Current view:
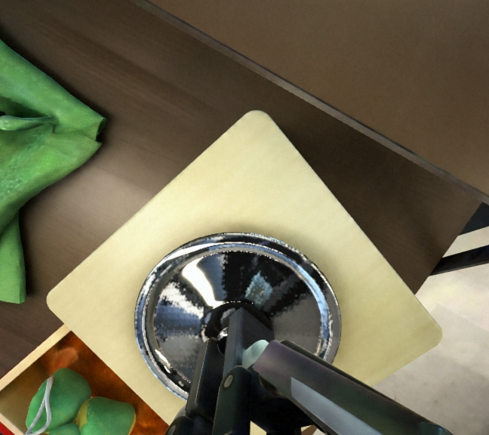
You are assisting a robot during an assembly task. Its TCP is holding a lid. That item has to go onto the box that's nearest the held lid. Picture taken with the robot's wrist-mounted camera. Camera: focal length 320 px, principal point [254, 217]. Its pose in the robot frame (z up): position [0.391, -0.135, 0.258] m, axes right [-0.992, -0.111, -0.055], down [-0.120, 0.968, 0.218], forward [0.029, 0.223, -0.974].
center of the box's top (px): [239, 319]
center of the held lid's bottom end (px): [237, 328]
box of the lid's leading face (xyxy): [135, 231, 340, 410]
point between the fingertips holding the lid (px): [237, 338]
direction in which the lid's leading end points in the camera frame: [0.02, -0.26, 0.96]
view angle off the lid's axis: 35°
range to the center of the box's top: 17.2 cm
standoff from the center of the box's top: 9 mm
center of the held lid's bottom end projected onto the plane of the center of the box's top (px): [239, 319]
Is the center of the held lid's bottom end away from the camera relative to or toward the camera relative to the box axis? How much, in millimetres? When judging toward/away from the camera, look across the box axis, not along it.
0 mm
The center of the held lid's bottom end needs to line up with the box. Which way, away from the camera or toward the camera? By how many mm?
0 mm
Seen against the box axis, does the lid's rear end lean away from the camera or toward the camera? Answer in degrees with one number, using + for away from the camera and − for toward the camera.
2
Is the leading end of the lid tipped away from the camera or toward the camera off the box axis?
toward
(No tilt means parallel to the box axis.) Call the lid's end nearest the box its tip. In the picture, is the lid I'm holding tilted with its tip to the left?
Yes
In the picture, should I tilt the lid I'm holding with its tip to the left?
No
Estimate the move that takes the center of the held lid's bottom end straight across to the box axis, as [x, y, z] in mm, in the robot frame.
[0.1, 0.1, 0.0]
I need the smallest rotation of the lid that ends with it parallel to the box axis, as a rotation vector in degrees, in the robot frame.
[2, 2, 0]
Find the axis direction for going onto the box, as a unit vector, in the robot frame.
[0.00, 0.00, -1.00]
